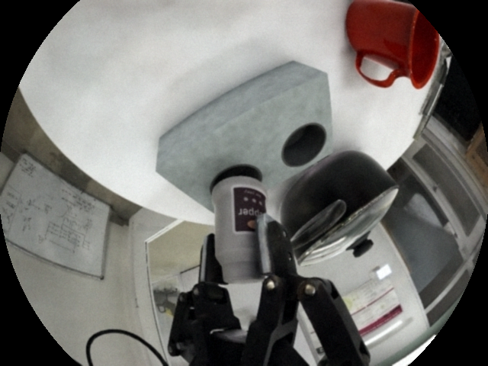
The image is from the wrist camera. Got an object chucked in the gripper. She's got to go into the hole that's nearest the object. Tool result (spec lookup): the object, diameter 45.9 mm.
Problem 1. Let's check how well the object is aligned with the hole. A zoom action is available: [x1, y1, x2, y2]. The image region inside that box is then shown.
[110, 90, 340, 320]
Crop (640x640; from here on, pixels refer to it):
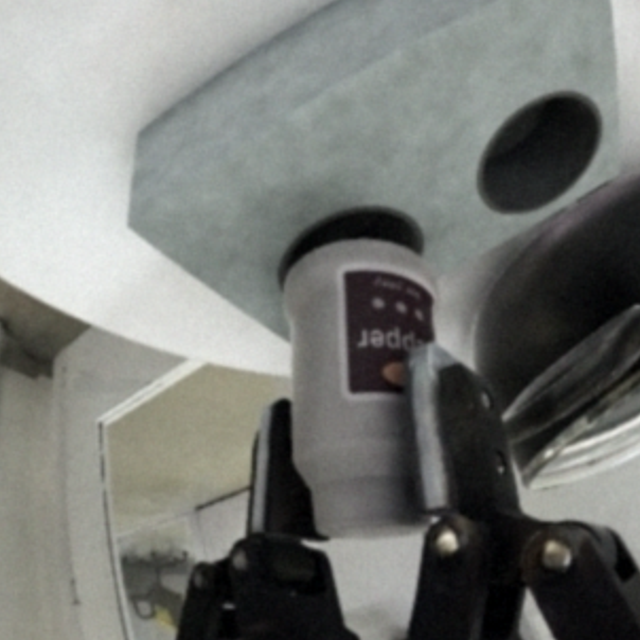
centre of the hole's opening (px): (353, 264)
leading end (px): (360, 289)
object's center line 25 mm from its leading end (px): (363, 363)
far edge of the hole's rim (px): (367, 301)
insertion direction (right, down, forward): [-0.31, -0.72, 0.62]
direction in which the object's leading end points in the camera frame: [-0.04, -0.75, 0.66]
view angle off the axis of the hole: 51°
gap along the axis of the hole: 15.9 mm
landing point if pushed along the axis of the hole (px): (346, 251)
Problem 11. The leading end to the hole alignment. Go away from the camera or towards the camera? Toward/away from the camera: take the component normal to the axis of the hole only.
away
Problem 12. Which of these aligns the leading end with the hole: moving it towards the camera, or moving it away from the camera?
away
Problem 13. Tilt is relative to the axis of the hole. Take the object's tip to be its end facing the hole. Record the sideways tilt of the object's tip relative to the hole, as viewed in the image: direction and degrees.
Right, 15°
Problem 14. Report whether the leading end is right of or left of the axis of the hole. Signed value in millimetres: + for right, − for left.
-0.6
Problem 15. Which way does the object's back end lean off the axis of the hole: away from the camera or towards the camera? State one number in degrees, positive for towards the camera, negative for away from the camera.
4
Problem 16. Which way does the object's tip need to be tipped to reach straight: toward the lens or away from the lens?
Toward the lens, by 4°.
